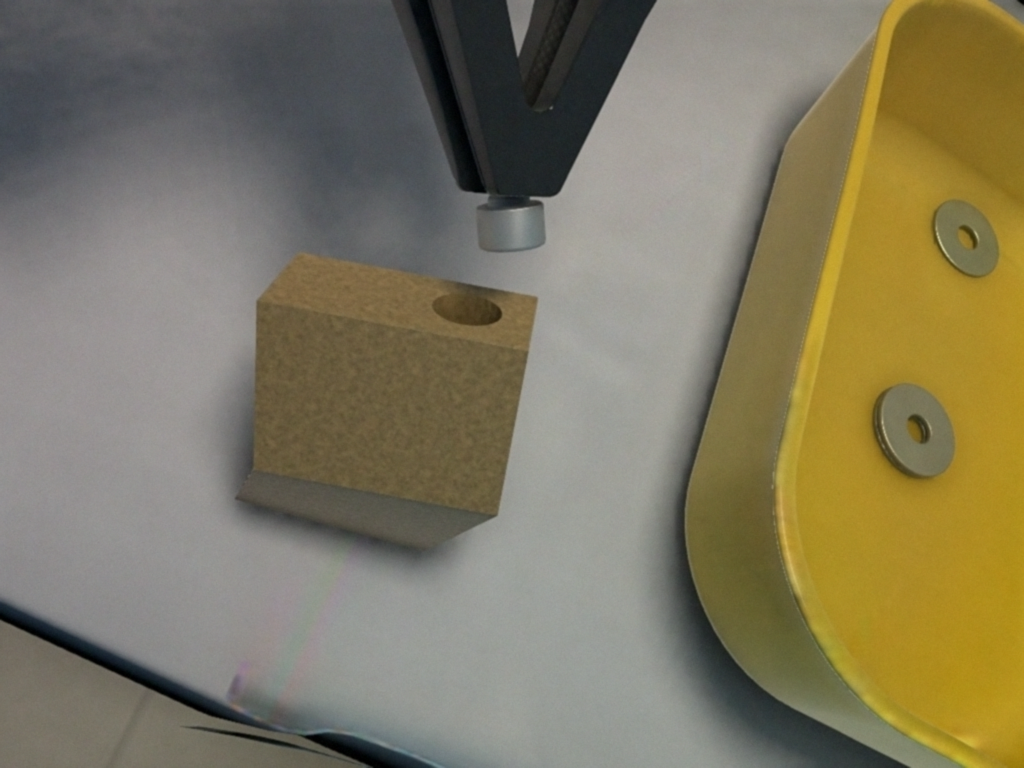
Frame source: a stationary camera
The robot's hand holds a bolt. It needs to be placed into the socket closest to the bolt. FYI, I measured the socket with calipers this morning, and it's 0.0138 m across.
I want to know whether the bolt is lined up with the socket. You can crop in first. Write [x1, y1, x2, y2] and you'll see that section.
[340, 140, 580, 380]
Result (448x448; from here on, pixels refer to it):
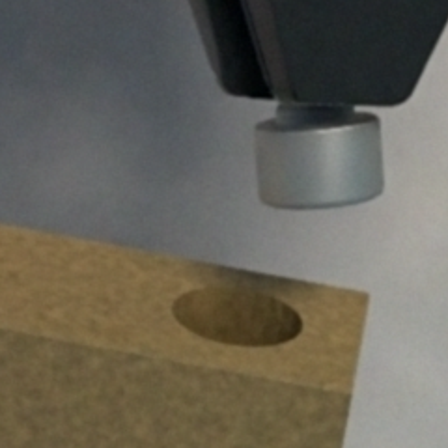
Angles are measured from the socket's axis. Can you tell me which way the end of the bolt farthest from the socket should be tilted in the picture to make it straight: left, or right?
Right
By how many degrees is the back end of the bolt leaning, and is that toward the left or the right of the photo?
14°, toward the left.
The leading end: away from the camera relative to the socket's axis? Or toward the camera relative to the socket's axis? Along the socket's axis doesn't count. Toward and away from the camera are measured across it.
away
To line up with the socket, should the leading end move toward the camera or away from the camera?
toward
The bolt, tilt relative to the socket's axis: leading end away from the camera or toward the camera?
toward
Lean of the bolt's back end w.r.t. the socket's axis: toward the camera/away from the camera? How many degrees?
11° away
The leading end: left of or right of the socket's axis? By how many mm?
6.7 mm right
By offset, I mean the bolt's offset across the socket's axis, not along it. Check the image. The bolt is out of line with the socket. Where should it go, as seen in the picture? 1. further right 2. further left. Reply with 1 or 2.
2
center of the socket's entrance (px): x=237, y=316
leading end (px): x=322, y=198
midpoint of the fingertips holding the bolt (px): x=308, y=99
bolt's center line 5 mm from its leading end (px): x=318, y=149
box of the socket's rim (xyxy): [171, 287, 303, 347]
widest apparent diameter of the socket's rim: 133 px
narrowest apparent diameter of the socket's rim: 57 px
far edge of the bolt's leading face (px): x=325, y=187
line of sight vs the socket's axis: 65°
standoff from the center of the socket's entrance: 13.3 mm
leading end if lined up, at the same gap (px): x=255, y=197
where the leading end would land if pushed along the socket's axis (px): x=302, y=315
